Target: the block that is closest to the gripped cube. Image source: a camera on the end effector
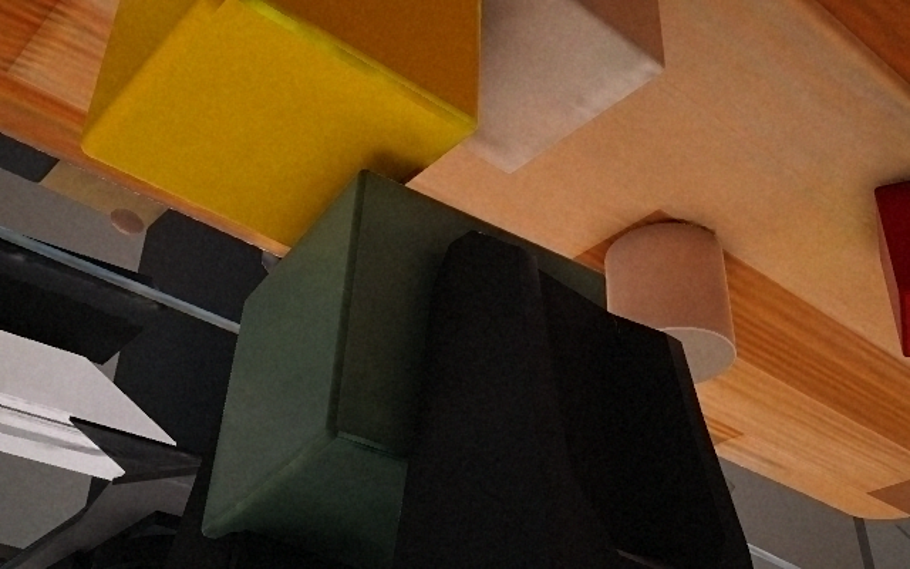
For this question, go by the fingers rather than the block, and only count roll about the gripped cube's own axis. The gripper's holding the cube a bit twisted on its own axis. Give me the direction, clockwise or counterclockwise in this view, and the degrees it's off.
Counterclockwise, 10°

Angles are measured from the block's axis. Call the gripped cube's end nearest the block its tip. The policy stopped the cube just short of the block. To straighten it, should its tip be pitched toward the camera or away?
Its tip should be pitched toward the camera.

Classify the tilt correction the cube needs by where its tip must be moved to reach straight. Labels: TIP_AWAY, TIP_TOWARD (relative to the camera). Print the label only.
TIP_TOWARD

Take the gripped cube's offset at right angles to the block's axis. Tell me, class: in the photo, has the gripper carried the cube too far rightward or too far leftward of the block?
It has carried it too far leftward.

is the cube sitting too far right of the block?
no

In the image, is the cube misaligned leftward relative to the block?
Yes

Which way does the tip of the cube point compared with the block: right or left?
Right

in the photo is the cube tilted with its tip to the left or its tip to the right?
right

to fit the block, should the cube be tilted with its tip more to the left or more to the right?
left

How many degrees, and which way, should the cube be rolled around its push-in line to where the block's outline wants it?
9° clockwise.

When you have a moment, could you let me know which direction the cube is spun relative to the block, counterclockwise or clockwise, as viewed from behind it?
Counterclockwise

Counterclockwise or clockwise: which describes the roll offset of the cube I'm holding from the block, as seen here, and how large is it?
Counterclockwise, 9°.
